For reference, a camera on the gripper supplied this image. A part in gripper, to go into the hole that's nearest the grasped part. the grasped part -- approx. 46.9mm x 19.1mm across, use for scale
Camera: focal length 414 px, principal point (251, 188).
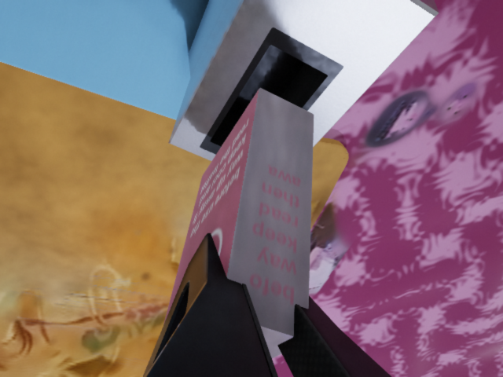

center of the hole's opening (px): (263, 111)
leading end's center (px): (252, 147)
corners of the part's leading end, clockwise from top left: (259, 86), (314, 113), (247, 194), (202, 175)
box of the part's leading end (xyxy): [202, 86, 314, 194]
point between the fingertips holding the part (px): (230, 261)
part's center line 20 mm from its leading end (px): (245, 192)
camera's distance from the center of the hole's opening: 15.3 cm
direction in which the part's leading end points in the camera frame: [0.12, -0.76, 0.64]
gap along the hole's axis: 17 mm
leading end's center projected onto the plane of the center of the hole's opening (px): (257, 115)
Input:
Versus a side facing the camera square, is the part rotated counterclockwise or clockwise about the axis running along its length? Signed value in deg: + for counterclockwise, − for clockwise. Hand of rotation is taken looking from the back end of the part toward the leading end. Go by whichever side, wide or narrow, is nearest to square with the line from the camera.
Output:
-20
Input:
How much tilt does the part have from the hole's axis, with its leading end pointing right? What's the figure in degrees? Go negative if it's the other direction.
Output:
1
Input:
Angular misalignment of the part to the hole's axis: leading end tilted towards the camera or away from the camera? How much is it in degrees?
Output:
0°
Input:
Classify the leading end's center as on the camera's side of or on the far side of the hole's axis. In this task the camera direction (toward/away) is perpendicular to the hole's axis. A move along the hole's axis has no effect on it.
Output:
far side
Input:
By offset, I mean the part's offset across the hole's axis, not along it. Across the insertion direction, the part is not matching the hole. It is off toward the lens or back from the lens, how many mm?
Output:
Back from the lens, 2 mm.
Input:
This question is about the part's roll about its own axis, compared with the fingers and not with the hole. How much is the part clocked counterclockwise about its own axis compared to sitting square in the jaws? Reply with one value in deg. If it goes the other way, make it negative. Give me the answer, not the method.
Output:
1
